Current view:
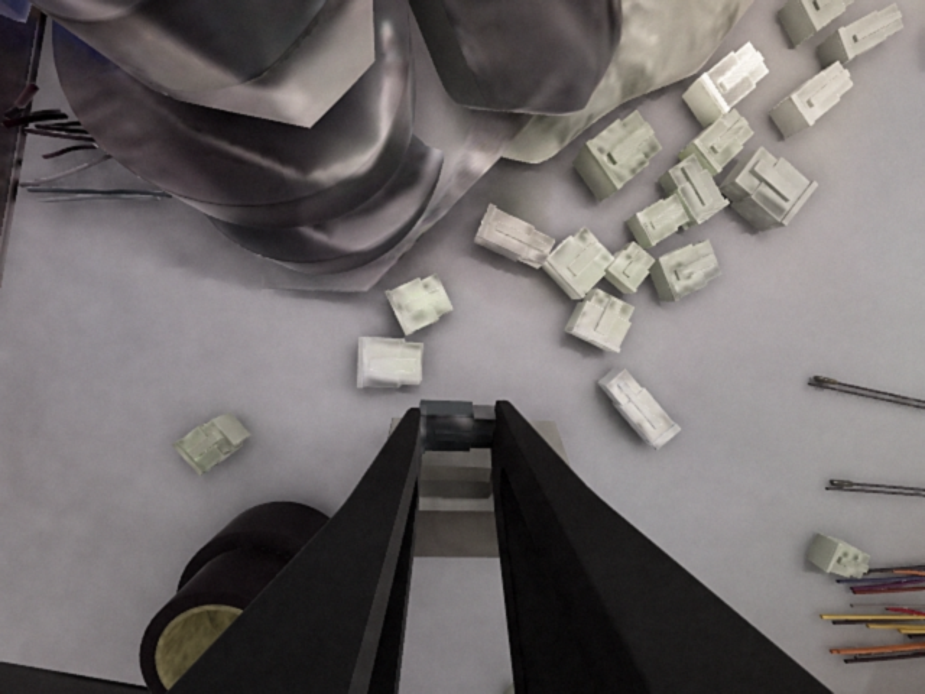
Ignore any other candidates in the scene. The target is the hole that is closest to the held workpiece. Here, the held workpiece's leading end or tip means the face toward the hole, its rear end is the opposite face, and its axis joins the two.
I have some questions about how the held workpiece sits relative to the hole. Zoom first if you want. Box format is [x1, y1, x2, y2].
[380, 370, 530, 520]
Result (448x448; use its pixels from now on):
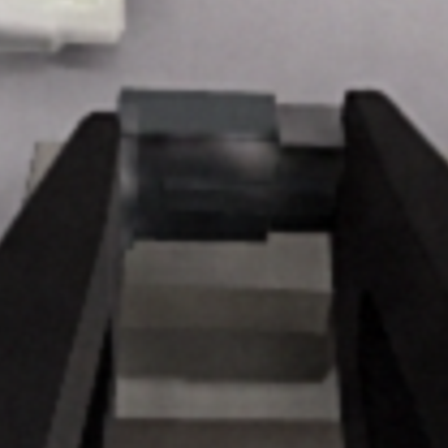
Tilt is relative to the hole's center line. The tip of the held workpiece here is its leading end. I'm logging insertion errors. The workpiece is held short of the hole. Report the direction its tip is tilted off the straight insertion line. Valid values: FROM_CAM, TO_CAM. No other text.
TO_CAM
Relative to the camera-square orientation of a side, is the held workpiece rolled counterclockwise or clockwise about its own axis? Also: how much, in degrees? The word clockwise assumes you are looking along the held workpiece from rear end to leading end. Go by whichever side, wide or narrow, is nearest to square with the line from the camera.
5° counterclockwise
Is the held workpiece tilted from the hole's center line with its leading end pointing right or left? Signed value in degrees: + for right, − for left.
-1
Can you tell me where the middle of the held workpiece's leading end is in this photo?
(226, 223)
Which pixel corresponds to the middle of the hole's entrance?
(221, 331)
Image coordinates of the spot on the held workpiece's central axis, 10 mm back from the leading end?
(234, 134)
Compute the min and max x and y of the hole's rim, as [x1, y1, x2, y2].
[98, 284, 342, 383]
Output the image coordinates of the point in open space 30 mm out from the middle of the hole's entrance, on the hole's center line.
(235, 110)
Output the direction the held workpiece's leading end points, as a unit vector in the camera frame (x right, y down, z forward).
[-0.08, 0.88, 0.47]
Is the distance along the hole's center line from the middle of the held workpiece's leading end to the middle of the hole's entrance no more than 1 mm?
no
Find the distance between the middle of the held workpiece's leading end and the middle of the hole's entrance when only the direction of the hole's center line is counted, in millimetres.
15.7
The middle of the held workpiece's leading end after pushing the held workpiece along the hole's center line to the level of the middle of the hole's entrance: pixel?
(220, 327)
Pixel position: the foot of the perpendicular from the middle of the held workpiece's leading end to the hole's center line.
(227, 227)
